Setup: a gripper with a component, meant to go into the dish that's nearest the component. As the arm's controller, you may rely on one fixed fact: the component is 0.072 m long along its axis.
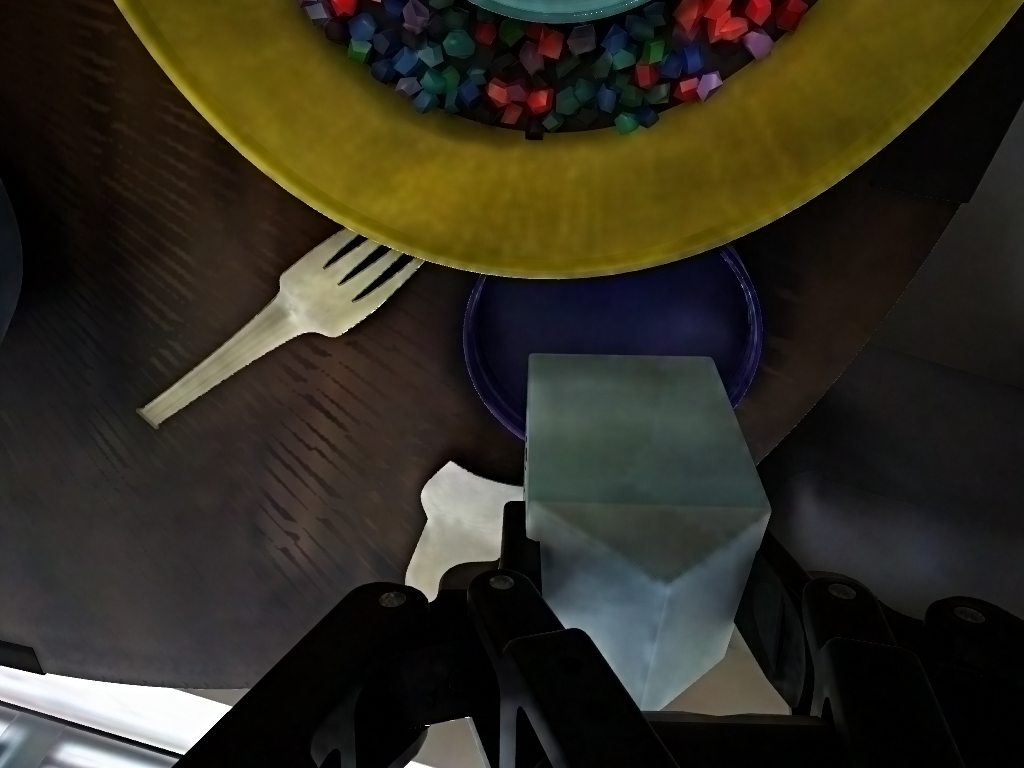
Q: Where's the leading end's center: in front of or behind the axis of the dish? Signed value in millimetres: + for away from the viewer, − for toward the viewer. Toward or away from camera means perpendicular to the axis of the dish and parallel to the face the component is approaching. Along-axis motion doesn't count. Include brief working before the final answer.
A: Leading end at [610, 428], dish at [607, 350]
Gap along the axis ≈ 29.0 mm
Pushed straight in, it lands at [612, 373]
Its miss has a component of 23.0 px away from the viewer
Scale that way ≈ 2.74 px/mm
Offset = 23.0 / 2.74 = 8.4 mm
Answer: 8.4
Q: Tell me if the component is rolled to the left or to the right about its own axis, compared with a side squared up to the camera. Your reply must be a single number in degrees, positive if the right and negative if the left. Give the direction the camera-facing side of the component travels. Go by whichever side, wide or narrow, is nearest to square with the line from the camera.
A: 11
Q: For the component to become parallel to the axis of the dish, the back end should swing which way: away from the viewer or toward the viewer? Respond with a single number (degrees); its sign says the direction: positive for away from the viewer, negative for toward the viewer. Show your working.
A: If it were straight, the component would be seen about 37° from end-on
It's seen about 39° from end-on
Its back end leans 39 - 37 = 2° away from the viewer, so its leading end points toward the viewer
Answer: -2
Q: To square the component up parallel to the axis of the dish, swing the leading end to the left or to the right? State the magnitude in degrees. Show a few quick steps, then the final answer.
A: Leading end at [610, 428]
50 mm back along its center line: [627, 570]
If it were straight, that would be at [605, 563]
The difference has a component of 22.5 px to the right
At about 4.59 px/mm, that's 22.5 / 4.59 = 4.9 mm
Its back end leans asin(4.9 / 50) = 6° that way, so its leading end points to the left
Answer: right, 6°
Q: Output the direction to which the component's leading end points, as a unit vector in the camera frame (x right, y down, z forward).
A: [0.04, -0.58, 0.81]
